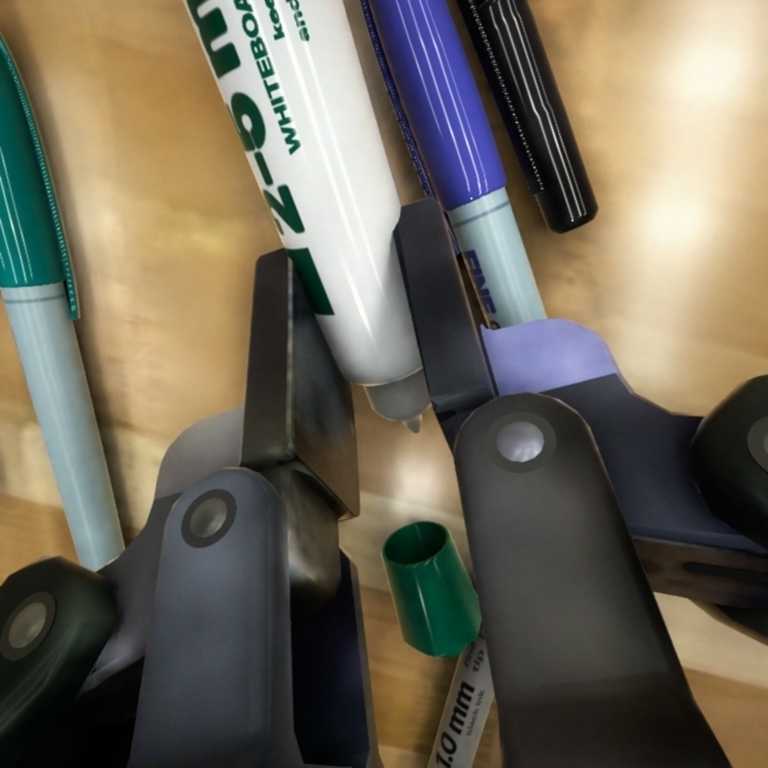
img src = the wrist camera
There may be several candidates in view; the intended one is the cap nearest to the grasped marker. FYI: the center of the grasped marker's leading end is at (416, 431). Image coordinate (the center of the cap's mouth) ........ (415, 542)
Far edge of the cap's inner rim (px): (410, 525)
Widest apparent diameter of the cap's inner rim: 65 px
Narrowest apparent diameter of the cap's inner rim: 38 px
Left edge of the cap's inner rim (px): (384, 552)
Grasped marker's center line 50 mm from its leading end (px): (315, 138)
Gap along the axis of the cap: 29 mm
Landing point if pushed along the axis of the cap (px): (456, 561)
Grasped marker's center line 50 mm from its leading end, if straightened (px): (327, 140)
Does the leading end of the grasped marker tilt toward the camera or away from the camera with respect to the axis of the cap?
Away
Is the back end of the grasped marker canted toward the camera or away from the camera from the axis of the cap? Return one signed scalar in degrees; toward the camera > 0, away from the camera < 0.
12
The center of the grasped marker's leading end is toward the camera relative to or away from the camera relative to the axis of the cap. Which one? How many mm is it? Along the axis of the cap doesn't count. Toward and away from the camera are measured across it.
Toward, 10 mm
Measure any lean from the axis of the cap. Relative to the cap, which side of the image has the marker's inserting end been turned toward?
Right
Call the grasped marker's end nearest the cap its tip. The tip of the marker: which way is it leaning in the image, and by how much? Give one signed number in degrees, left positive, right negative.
-2°
